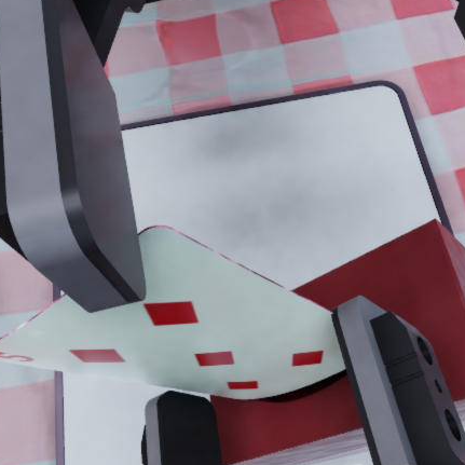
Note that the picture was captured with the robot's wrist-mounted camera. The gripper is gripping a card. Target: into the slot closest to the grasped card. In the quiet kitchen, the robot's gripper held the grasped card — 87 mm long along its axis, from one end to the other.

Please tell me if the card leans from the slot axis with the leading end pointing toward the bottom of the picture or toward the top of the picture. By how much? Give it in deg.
Down, 1°

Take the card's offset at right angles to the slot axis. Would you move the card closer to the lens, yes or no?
No

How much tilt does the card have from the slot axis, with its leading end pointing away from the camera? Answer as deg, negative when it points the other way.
3

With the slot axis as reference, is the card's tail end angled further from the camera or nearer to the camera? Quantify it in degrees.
Nearer, 3°

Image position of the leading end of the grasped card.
(310, 379)

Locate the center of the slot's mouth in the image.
(314, 378)

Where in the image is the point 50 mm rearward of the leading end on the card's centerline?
(194, 347)

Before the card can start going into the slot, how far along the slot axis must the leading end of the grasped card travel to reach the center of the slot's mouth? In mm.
6.8 mm

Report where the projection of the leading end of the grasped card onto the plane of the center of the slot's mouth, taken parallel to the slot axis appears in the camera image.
(322, 381)

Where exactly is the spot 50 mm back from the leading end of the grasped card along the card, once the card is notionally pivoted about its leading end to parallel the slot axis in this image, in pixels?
(186, 350)
